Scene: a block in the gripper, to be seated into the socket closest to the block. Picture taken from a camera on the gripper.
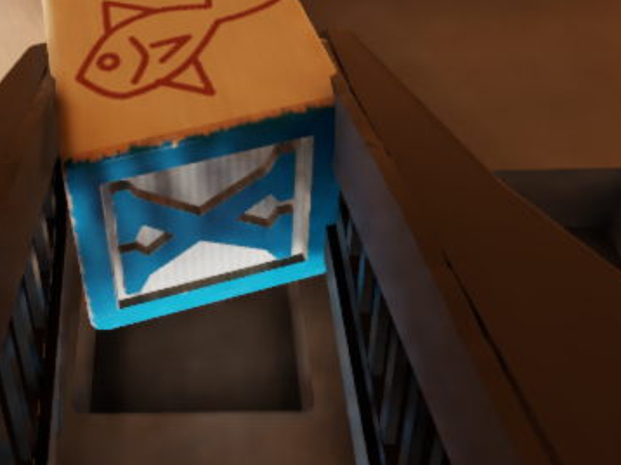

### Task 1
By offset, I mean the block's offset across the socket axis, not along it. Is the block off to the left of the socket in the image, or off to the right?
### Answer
It's off to the right.

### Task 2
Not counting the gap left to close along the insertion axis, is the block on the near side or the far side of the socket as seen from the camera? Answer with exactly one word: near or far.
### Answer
far

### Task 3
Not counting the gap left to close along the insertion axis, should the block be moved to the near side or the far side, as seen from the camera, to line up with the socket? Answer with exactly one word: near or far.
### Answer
near

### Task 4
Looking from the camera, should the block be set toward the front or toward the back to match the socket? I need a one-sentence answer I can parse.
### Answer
It should be set toward the front.

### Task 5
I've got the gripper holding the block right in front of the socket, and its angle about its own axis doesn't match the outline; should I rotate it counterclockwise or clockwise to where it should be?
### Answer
Rotate it 13° clockwise.

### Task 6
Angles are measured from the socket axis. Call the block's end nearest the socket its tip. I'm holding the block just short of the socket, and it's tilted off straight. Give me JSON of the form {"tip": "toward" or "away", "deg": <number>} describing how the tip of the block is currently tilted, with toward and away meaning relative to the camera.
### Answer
{"tip": "toward", "deg": 5}

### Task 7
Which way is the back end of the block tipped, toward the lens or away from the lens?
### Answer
Away from the lens

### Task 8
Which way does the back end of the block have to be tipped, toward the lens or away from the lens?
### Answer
Toward the lens
